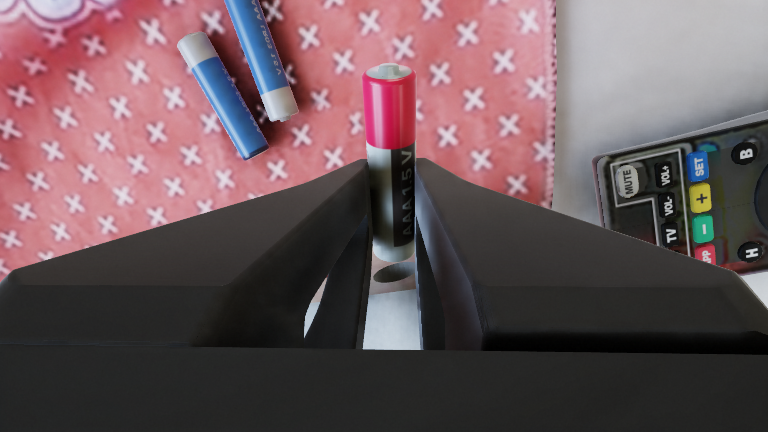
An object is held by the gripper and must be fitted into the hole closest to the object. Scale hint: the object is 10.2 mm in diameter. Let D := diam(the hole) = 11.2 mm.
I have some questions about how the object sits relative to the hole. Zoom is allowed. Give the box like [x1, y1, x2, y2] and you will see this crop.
[260, 70, 470, 280]
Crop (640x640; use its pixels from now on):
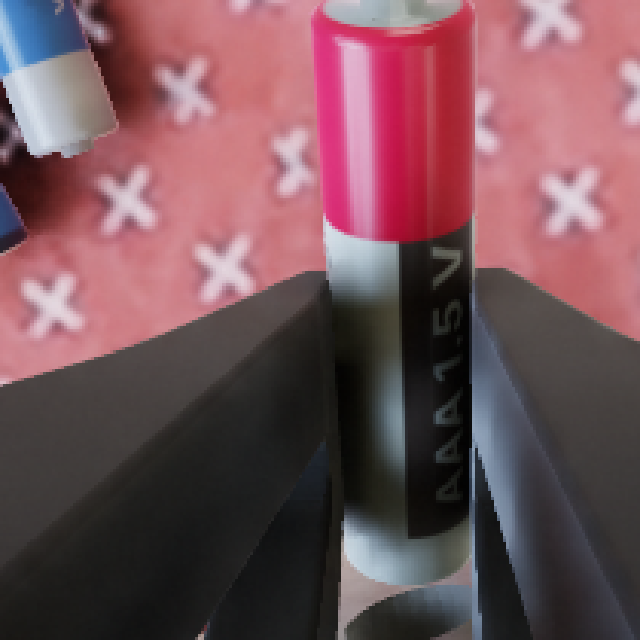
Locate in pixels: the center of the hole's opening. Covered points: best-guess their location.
(414, 615)
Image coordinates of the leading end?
(410, 548)
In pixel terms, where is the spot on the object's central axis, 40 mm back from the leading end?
(394, 56)
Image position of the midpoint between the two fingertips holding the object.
(407, 349)
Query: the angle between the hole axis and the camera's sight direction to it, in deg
69°
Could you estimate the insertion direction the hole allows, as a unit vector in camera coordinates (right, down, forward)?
[0.26, 0.93, 0.25]
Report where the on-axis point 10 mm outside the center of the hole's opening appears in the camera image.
(381, 497)
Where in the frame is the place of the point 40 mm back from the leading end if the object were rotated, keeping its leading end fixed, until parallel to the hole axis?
(270, 41)
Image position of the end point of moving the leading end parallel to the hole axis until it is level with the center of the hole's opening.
(424, 600)
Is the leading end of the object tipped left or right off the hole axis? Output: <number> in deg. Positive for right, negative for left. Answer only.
-10
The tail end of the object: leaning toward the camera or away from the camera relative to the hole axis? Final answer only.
Toward
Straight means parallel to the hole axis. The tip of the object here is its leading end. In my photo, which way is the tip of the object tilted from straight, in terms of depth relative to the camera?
Away from the camera
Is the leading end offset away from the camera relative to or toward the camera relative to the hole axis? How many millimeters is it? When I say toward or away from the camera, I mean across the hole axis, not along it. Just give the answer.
Away, 2 mm
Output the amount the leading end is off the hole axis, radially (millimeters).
3 mm
